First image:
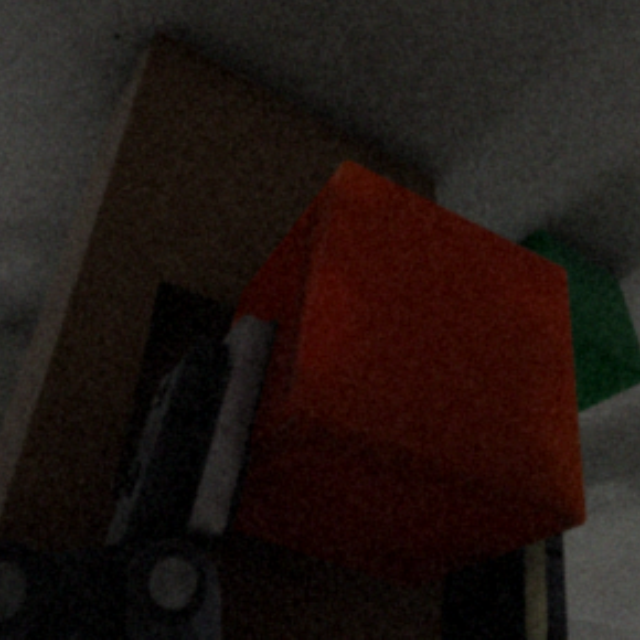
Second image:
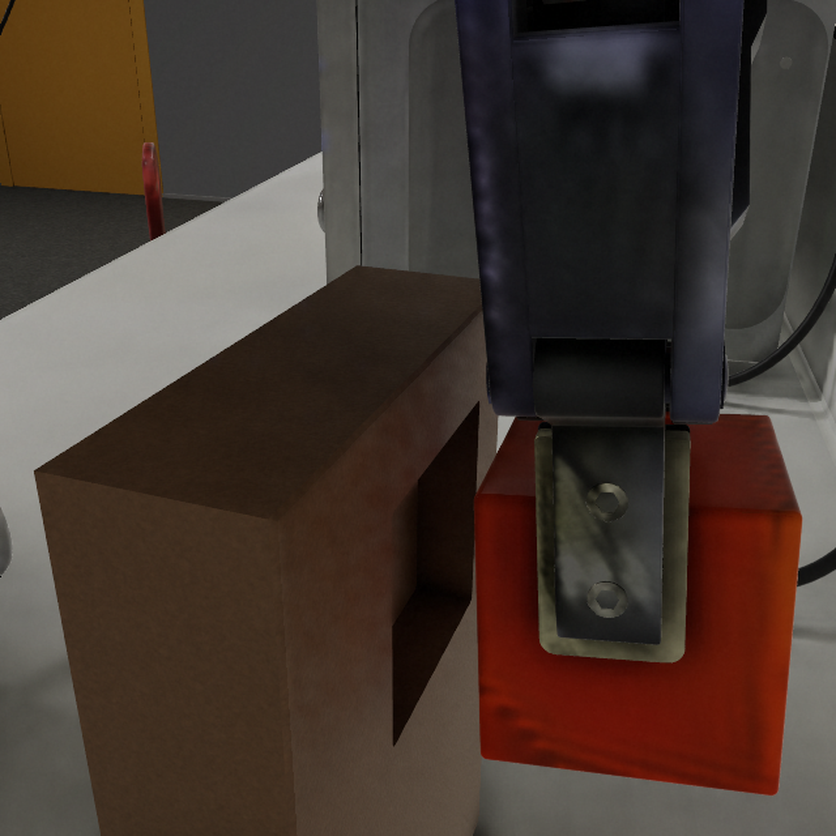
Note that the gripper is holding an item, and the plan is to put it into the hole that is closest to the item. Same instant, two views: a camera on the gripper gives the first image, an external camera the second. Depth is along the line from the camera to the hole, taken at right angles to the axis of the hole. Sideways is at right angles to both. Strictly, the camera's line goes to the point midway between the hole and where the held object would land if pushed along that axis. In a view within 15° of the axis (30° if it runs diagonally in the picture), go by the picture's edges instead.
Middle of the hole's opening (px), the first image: [248, 413]
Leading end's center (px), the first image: [320, 432]
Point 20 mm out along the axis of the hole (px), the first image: [295, 373]
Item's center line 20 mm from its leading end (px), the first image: [368, 394]
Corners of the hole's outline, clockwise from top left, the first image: [160, 278], [345, 352], [345, 560], [111, 500]
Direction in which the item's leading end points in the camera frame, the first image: [-0.46, 0.53, 0.71]
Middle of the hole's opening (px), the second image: [438, 564]
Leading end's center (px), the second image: [500, 568]
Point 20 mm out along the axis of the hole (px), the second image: [532, 584]
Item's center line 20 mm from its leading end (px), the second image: [607, 576]
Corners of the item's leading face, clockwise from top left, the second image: [518, 405], [520, 620], [479, 761], [472, 495]
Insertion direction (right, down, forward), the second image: [-0.94, -0.15, 0.31]
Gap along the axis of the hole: 15.4 mm
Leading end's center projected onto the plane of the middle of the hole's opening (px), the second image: [424, 552]
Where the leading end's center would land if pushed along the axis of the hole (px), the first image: [282, 459]
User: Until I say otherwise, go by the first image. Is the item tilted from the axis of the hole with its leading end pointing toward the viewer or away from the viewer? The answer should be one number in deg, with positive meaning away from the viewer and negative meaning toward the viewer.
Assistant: 7
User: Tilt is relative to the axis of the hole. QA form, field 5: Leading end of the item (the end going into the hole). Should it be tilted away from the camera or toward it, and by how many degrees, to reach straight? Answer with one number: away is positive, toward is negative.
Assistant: -7°
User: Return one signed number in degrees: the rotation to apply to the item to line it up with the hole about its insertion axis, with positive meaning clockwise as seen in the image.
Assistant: -6
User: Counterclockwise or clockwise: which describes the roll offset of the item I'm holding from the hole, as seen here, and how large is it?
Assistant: Clockwise, 6°.
